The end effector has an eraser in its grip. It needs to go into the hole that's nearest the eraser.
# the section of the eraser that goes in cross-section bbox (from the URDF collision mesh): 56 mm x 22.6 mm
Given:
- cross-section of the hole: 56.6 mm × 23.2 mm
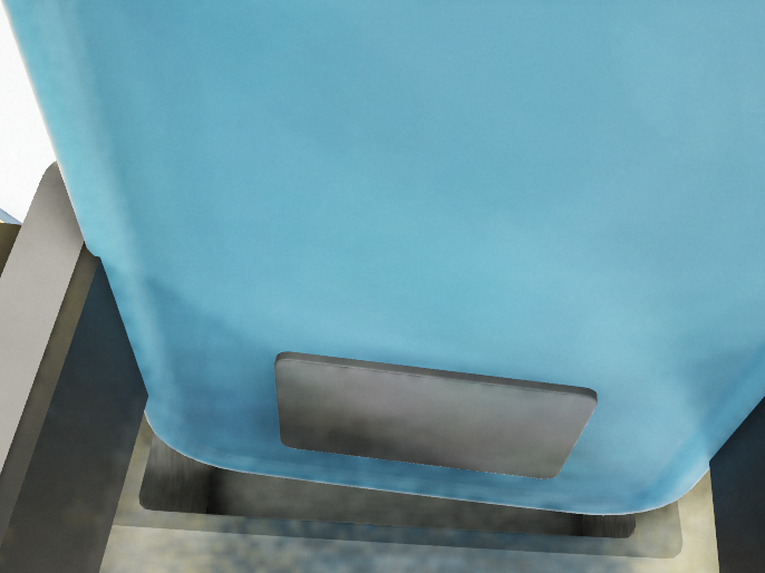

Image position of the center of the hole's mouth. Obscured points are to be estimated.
(388, 432)
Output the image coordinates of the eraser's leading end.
(417, 407)
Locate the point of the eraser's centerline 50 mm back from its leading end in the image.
(483, 85)
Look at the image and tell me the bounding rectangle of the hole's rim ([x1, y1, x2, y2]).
[136, 339, 637, 540]
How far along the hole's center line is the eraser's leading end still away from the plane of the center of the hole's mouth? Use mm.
4.3 mm
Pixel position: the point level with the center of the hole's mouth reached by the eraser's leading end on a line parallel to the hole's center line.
(417, 424)
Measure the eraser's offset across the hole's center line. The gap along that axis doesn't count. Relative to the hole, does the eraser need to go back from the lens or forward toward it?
Forward toward the lens, 1.1 mm.
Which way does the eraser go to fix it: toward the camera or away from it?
Toward the camera, 1.1 mm.
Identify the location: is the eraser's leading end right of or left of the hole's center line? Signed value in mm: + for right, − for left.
3.4
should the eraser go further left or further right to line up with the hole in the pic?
further left
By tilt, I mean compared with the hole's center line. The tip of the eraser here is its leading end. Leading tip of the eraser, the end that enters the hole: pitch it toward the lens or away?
Toward the lens
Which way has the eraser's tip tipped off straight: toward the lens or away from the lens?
Away from the lens, by 1.6°.
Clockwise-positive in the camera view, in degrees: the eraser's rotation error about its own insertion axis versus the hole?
2.0°
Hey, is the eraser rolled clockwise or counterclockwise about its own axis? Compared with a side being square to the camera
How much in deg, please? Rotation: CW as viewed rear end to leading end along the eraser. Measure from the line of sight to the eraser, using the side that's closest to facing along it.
Counterclockwise, 5.4°
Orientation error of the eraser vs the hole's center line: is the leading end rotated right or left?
Left
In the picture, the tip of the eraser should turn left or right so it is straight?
right
